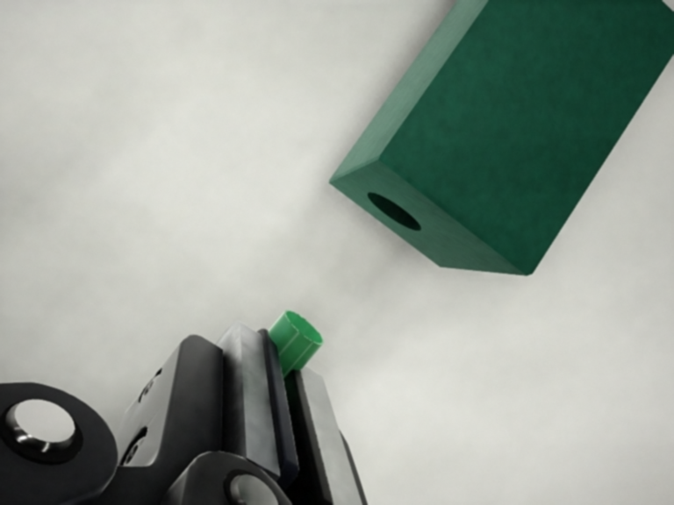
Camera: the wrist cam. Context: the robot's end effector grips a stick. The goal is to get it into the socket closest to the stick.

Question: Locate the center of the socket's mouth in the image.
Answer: [394, 211]
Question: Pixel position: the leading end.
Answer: [304, 327]
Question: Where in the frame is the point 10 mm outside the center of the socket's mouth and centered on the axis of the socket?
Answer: [358, 263]
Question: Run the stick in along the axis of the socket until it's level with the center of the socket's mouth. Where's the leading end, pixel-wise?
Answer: [385, 209]
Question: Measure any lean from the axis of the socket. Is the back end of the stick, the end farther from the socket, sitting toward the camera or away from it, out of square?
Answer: Away from it
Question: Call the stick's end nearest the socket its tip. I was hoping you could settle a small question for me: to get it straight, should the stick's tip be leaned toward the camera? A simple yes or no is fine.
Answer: No
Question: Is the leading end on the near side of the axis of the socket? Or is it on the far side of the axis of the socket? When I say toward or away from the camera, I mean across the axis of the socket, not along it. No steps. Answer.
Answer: Far side
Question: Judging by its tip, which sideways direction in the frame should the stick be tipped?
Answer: Left
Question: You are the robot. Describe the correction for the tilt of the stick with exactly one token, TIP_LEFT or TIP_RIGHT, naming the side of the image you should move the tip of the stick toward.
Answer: TIP_LEFT
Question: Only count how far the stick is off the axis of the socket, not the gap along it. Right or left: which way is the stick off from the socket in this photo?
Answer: It's off to the left.
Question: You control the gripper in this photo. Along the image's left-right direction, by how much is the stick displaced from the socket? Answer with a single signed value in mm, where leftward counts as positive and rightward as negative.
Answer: +1.3 mm
